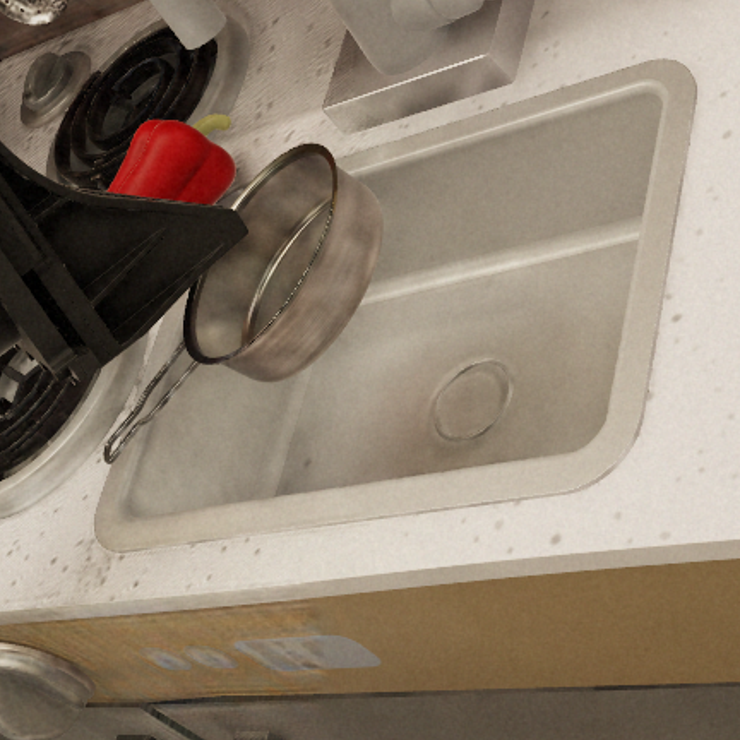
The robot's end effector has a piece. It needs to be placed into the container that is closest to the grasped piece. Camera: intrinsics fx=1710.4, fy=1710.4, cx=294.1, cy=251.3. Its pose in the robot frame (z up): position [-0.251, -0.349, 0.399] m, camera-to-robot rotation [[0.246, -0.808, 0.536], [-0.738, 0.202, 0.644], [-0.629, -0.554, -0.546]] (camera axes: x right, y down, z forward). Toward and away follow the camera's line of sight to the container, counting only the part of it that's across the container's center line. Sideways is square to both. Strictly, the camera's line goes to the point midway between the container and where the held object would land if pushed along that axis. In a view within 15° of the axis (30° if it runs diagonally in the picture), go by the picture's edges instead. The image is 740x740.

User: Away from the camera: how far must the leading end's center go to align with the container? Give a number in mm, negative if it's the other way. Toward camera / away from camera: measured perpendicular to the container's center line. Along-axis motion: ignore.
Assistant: -17.4
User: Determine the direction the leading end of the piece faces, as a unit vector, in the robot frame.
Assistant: [0.04, -0.22, -0.98]
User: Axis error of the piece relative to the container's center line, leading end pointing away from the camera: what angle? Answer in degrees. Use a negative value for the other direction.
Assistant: -8
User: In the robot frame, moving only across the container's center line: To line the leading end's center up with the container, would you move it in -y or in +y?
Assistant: -y
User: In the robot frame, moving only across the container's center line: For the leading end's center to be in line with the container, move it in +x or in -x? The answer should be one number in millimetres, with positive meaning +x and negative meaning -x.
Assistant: -4.5
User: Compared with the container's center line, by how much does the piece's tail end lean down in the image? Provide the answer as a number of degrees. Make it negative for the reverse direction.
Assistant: 10
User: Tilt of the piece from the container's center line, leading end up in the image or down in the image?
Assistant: Up
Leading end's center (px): (315, 286)
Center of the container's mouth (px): (375, 309)
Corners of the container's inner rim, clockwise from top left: (216, 213), (667, 74), (603, 448), (110, 522)
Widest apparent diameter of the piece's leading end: 216 px
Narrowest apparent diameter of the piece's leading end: 93 px
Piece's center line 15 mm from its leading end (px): (285, 268)
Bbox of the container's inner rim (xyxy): [110, 74, 667, 522]
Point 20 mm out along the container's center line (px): (344, 282)
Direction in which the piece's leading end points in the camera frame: [0.78, 0.47, 0.41]
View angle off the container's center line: 54 degrees
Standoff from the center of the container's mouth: 16.6 mm
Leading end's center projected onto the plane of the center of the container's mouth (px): (341, 309)
